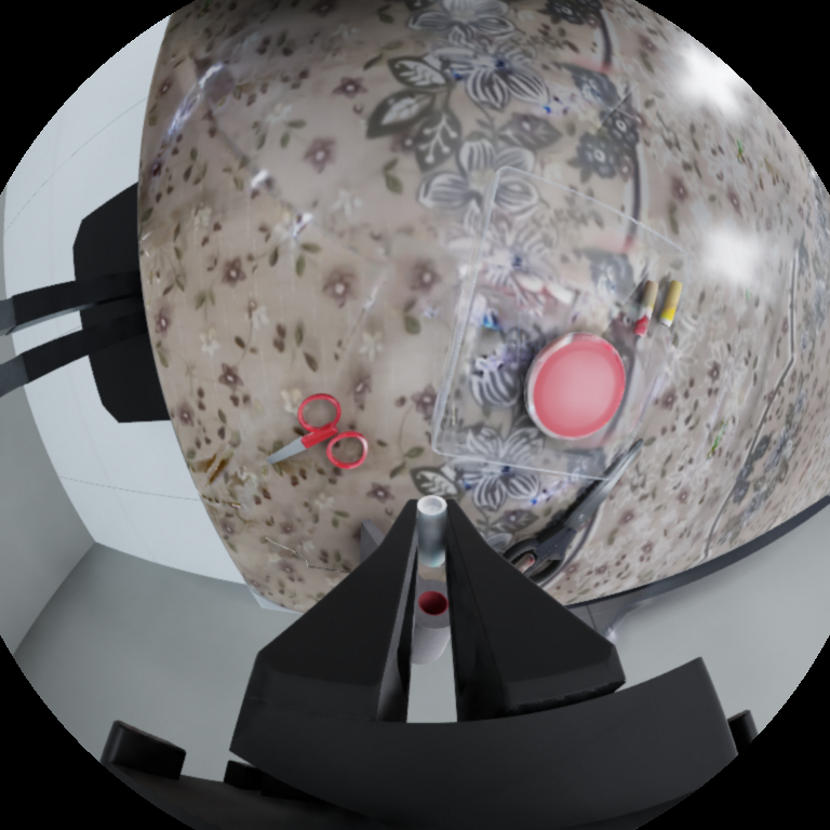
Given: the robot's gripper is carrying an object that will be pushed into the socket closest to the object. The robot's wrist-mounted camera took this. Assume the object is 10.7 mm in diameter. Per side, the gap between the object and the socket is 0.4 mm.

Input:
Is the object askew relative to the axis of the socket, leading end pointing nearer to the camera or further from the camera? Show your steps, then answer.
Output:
Leading end at [431, 558]
20 mm back along its center line: [431, 522]
If it were straight, that would be at [441, 520]
The difference has a component of 3.7 px nearer to the camera
At about 1.99 px/mm, that's 3.7 / 1.99 = 1.9 mm
Its back end leans asin(1.9 / 20) = 5° that way, so its leading end points further from the camera
=> Further
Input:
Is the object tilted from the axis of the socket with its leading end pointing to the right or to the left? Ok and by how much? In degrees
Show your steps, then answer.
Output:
Leading end at [431, 558]
20 mm back along its center line: [431, 522]
If it were straight, that would be at [441, 520]
The difference has a component of 8.4 px to the left
At about 2.99 px/mm, that's 8.4 / 2.99 = 2.8 mm
Its back end leans asin(2.8 / 20) = 8° that way, so its leading end points to the right
=> 8° right
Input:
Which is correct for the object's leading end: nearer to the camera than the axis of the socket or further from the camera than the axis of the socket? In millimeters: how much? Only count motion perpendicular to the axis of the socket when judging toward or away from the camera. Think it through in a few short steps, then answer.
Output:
Leading end at [431, 558], socket at [433, 603]
Gap along the axis ≈ 23.7 mm
Pushed straight in, it lands at [422, 592]
Its miss has a component of 7.2 px further from the camera
Scale that way ≈ 1.89 px/mm
Offset = 7.2 / 1.89 = 3.8 mm
=> 3.8 mm further
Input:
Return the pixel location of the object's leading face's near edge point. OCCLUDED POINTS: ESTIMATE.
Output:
[428, 569]
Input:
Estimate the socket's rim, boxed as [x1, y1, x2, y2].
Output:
[419, 592, 447, 614]
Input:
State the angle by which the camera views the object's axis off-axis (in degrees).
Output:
37
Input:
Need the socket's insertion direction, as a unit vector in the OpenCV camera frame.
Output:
[-0.13, 0.90, 0.41]
